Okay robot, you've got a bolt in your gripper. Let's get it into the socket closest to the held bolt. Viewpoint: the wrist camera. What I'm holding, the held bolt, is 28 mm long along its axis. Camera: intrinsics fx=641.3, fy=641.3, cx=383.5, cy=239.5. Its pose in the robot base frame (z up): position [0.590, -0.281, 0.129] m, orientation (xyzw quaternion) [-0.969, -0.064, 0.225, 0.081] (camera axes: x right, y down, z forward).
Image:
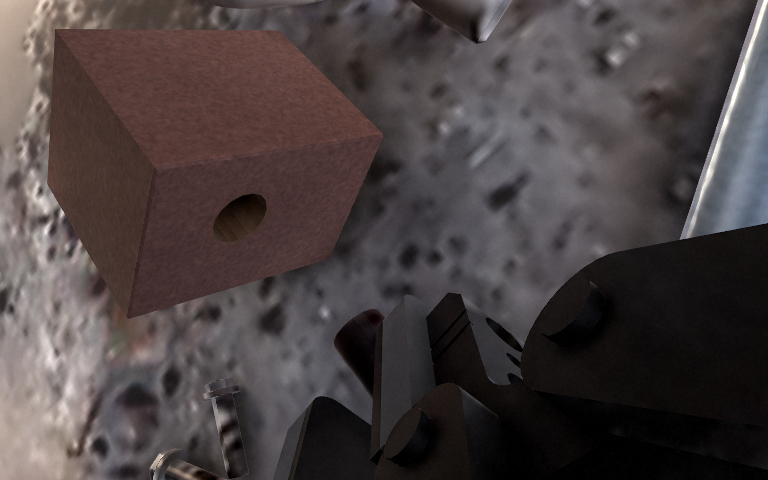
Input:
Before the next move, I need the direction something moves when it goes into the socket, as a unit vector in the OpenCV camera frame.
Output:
[-0.60, -0.67, 0.43]
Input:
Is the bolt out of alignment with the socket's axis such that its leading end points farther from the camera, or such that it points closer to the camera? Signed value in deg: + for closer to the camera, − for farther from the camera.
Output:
1
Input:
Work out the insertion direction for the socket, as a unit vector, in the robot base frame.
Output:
[-0.79, 0.62, 0.00]
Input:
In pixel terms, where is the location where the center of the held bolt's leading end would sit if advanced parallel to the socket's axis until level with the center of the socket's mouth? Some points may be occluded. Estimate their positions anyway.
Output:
[267, 216]
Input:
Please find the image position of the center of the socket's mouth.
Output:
[240, 218]
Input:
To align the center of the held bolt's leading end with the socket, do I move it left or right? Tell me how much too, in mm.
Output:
4 mm left
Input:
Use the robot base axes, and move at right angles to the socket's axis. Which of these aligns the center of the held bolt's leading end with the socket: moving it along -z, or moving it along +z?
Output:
+z
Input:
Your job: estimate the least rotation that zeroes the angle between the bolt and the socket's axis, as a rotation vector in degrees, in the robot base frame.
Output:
[0, 0, 1]
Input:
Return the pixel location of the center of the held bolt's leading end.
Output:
[356, 327]
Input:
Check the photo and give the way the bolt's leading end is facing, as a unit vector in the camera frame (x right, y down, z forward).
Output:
[-0.59, -0.69, 0.42]
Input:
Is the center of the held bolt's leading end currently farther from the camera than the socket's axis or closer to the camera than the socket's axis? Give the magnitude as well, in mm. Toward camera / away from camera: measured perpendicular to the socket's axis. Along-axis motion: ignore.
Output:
5 mm farther
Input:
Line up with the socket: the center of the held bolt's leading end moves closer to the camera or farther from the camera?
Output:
closer
